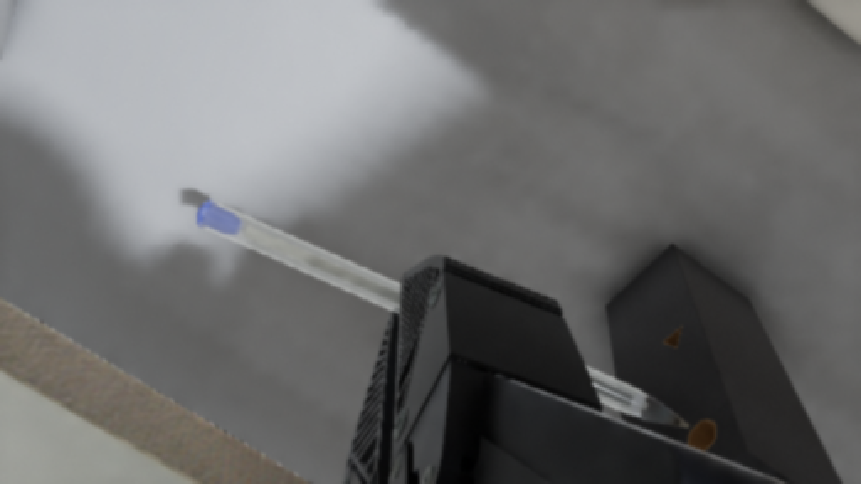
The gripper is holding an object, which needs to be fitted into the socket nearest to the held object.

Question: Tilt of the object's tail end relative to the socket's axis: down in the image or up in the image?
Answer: Down
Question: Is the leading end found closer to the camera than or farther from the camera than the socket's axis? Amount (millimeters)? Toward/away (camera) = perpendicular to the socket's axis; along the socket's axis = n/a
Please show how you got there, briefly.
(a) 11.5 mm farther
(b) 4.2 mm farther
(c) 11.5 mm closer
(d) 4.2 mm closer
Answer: Leading end at (687, 426), socket at (702, 436)
Gap along the axis ≈ 2.2 mm
Pushed straight in, it lands at (693, 430)
Its miss has a component of 10.3 px farther from the camera
Scale that way ≈ 2.45 px/mm
Offset = 10.3 / 2.45 = 4.2 mm
So: b
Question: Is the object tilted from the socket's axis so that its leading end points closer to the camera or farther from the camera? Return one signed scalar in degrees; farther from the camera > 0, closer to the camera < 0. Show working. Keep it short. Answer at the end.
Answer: If it were straight, the object would be seen about 55° from end-on
It's seen about 62° from end-on
Its tail end leans 62 - 55 = 7° farther from the camera, so its leading end points closer to the camera
So: -7
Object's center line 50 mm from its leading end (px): (521, 352)
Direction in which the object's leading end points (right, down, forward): [0.91, 0.41, 0.03]
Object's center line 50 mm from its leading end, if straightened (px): (542, 327)
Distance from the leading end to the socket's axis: 4.2 mm
